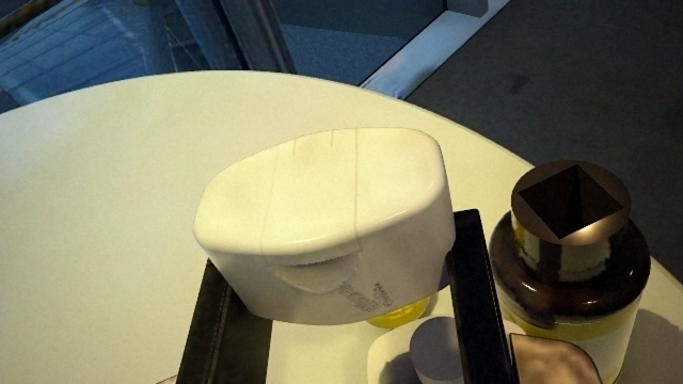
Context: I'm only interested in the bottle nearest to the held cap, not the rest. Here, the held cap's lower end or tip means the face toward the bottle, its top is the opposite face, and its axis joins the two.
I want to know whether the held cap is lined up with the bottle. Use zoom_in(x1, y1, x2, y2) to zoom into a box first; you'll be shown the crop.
zoom_in(190, 64, 510, 384)
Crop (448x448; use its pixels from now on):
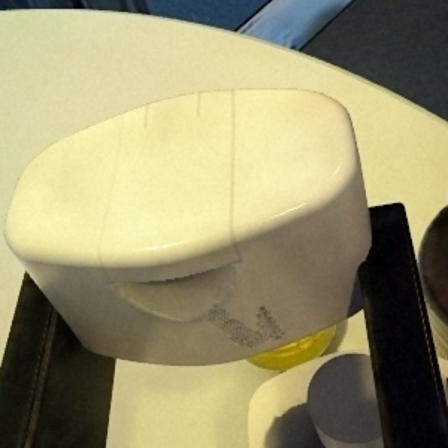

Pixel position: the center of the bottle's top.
(353, 396)

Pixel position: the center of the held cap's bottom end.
(220, 275)

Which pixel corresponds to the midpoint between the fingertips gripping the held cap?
(222, 268)

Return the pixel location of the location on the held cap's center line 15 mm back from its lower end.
(189, 207)

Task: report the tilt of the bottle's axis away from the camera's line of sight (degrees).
25

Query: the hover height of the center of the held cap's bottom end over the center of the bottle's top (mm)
46

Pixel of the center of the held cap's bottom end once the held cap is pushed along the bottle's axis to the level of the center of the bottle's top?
(281, 406)

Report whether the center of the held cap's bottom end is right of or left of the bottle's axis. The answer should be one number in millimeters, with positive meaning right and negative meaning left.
-14

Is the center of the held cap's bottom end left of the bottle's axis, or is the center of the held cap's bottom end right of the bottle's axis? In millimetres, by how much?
14 mm left

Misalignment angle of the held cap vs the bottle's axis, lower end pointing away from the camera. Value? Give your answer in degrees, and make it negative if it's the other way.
-4

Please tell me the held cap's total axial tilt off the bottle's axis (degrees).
4
